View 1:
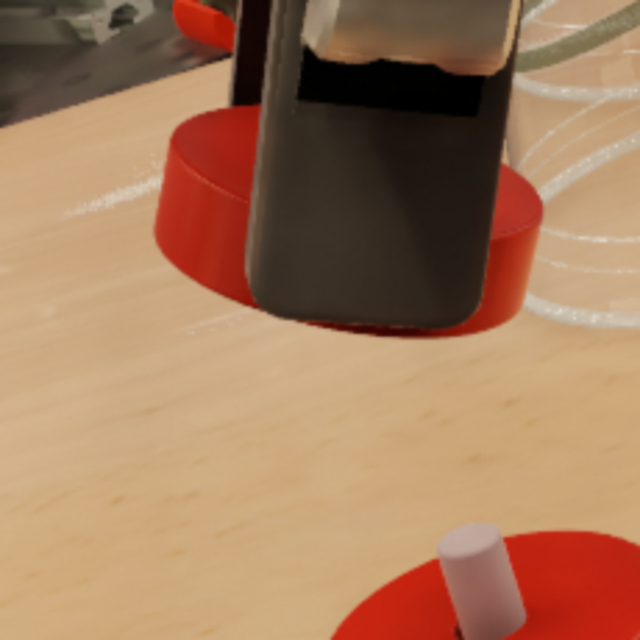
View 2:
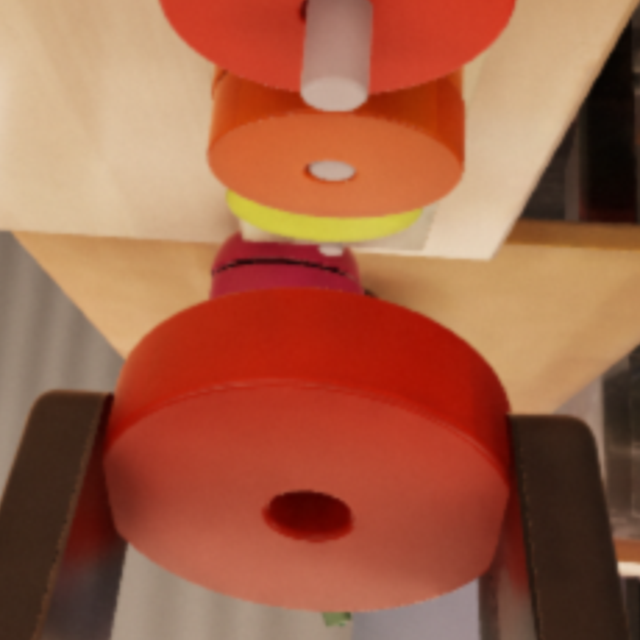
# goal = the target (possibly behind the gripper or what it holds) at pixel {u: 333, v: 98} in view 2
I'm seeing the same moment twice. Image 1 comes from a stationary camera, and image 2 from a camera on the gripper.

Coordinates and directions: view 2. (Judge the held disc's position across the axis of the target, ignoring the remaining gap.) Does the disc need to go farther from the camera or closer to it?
Closer to the camera, by 4.0 mm.
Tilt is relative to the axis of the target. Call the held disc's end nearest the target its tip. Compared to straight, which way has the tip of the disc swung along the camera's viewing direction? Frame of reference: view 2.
Away from the camera
